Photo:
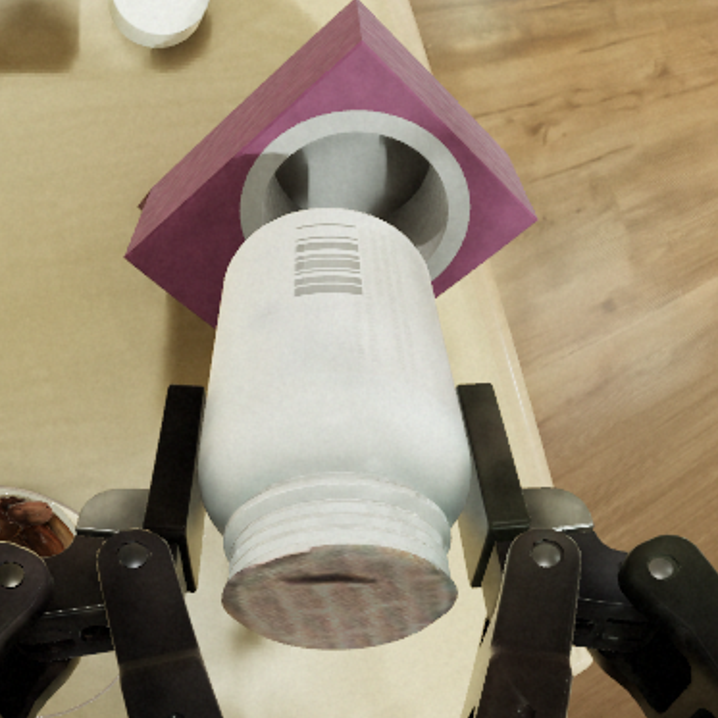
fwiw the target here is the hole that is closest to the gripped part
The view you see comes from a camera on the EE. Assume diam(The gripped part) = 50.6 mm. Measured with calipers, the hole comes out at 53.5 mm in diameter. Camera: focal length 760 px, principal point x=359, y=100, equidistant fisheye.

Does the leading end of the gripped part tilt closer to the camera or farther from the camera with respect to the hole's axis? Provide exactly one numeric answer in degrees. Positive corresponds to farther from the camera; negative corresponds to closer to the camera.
-0.4
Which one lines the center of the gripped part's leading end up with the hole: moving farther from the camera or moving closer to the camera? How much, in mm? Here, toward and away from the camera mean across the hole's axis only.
0 mm
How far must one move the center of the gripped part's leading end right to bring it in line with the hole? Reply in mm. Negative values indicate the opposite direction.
8
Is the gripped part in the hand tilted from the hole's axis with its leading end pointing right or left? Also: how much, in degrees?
left, 0.9°
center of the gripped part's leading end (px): x=327, y=290
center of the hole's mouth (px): x=355, y=216
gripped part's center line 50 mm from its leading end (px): x=332, y=442
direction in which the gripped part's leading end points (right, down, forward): [-0.06, -0.39, 0.92]
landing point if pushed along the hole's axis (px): x=326, y=218
